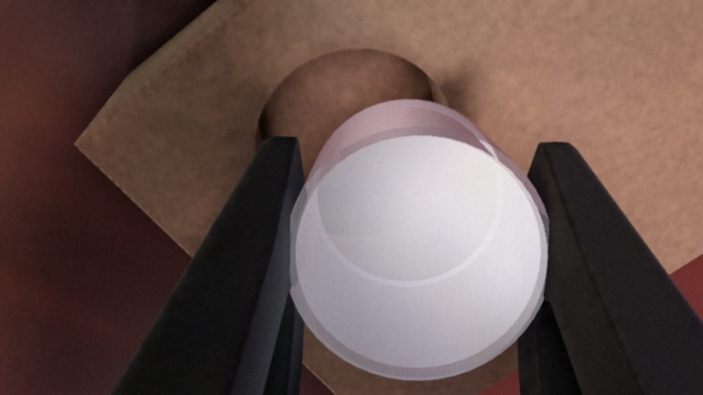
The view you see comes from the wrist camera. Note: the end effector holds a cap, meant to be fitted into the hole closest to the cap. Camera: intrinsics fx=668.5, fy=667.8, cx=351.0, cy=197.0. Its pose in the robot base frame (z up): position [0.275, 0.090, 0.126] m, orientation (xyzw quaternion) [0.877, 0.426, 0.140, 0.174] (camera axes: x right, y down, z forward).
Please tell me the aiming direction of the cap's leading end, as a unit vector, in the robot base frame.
[0.24, -0.01, -0.97]

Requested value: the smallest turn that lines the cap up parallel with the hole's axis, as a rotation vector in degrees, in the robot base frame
[0, 14, 0]

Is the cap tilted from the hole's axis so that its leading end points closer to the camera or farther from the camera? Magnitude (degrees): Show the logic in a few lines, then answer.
If it were straight, the cap would be seen about 27° from end-on
It's seen about 14° from end-on
Its tail end leans 27 - 14 = 13° closer to the camera, so its leading end points farther from the camera
=> 13 degrees farther

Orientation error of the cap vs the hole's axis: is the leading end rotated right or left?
Right

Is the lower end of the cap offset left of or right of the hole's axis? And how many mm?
4.3 mm right

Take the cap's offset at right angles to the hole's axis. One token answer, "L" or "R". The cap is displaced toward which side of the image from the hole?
R

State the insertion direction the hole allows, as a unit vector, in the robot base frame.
[0.00, 0.00, -1.00]

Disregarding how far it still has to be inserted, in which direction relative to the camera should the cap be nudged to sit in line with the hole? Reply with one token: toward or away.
toward

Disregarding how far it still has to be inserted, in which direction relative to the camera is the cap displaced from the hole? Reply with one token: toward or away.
away

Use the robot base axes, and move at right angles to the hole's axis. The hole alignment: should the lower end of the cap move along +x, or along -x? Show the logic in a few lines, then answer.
Move right ≈ -4.3 mm, along [0.31, 0.95, 0.00]
Move farther from the camera ≈ -3.9 mm, along [0.95, -0.31, 0.00]
x: -4.3 × 0.31 + -3.9 × 0.95 = -5.0 mm
=> -x
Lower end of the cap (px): (407, 197)
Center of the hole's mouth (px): (356, 148)
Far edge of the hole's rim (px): (386, 230)
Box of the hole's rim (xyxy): [254, 48, 454, 236]
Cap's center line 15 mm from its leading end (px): (412, 231)
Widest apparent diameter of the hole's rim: 201 px
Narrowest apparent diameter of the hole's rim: 186 px
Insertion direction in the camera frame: [-0.10, -0.42, 0.90]
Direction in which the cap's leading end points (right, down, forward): [0.04, -0.24, 0.97]
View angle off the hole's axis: 22 degrees
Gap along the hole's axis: 12.0 mm
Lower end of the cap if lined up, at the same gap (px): (366, 182)
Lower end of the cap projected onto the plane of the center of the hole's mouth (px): (392, 161)
